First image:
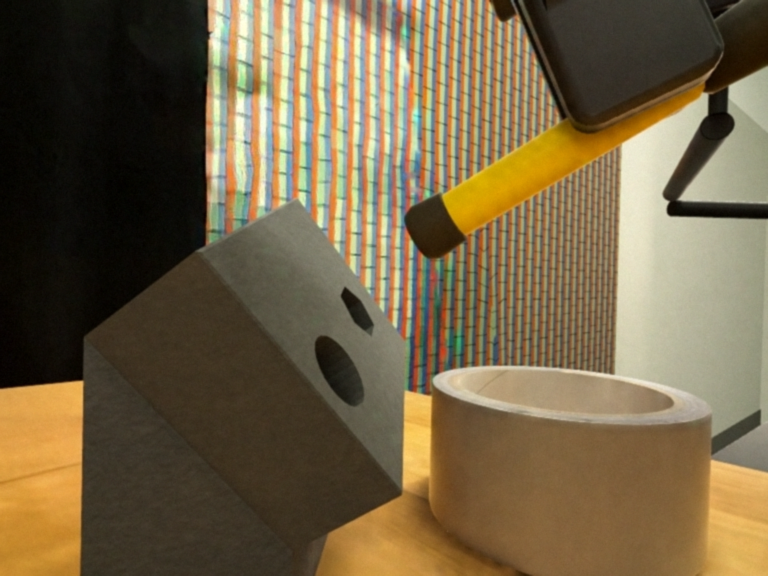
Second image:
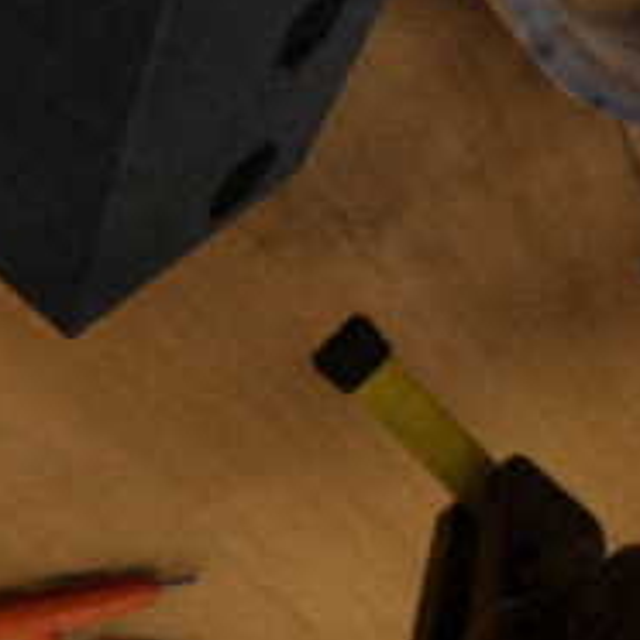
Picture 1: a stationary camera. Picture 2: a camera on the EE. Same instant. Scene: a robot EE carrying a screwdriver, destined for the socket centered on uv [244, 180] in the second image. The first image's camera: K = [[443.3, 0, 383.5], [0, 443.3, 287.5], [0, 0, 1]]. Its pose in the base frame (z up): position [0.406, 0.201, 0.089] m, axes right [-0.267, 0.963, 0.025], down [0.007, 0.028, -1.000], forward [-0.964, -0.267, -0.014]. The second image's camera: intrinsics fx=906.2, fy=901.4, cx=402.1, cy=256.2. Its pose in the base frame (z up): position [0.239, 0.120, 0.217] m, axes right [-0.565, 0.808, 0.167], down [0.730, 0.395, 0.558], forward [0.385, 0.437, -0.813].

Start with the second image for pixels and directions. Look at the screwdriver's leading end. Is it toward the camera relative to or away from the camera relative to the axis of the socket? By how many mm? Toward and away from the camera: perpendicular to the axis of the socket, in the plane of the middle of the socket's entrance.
toward, 11.5 mm
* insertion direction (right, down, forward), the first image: [-0.81, 0.53, 0.23]
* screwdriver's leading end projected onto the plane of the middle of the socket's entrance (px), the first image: [300, 316]
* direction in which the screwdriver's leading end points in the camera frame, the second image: [-0.70, -0.72, -0.04]
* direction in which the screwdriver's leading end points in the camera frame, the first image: [-0.80, 0.46, 0.38]
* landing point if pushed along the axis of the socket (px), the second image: [190, 213]

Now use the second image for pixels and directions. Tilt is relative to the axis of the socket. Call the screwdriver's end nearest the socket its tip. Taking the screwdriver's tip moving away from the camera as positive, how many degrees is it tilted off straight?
-8°

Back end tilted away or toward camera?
away
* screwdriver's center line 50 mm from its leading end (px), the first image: [663, 88]
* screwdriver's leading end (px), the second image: [333, 334]
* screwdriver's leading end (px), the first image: [418, 237]

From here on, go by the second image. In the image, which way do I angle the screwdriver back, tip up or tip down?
Tip down

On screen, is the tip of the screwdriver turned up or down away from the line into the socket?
up
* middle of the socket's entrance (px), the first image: [340, 370]
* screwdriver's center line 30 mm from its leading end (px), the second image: [456, 460]

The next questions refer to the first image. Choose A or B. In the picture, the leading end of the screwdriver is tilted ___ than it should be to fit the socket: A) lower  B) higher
B
